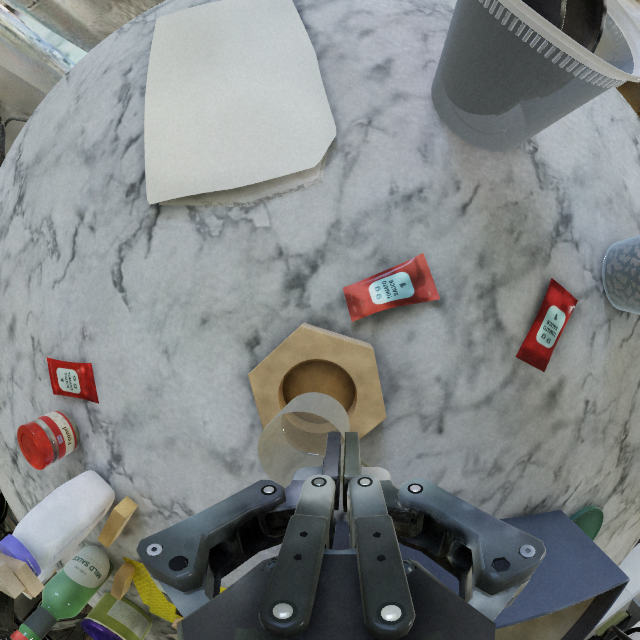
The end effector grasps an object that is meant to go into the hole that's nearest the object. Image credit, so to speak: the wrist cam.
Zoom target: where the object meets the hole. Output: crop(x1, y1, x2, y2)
crop(220, 320, 430, 530)
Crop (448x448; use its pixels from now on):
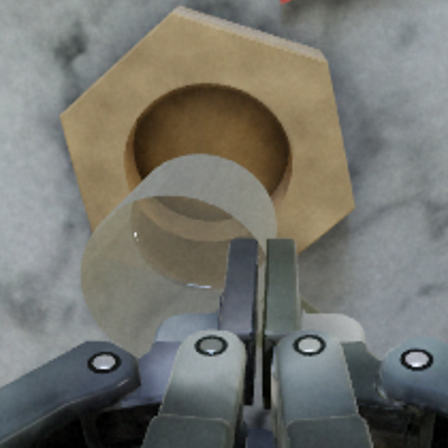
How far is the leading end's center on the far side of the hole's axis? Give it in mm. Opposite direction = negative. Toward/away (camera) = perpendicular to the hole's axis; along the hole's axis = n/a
17.3
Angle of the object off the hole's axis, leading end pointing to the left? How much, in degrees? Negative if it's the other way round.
-5
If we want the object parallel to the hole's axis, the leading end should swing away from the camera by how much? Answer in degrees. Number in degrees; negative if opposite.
-3
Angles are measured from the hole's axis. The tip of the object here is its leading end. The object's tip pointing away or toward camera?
away
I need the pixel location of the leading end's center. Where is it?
(203, 222)
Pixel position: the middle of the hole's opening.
(207, 165)
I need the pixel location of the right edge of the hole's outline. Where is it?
(290, 179)
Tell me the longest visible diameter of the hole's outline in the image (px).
168
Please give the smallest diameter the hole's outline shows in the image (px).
157
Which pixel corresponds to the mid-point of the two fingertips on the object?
(262, 271)
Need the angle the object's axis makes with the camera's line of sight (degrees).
21
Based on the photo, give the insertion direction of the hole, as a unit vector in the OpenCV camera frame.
[0.05, -0.07, 1.00]
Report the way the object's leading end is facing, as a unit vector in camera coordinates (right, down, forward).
[0.13, 0.00, 0.99]
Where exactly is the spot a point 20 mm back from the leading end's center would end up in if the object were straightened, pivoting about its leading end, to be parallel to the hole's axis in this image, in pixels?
(198, 250)
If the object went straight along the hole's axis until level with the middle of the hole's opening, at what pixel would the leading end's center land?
(204, 218)
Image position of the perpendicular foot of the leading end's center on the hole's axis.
(207, 168)
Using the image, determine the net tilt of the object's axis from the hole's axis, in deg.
6
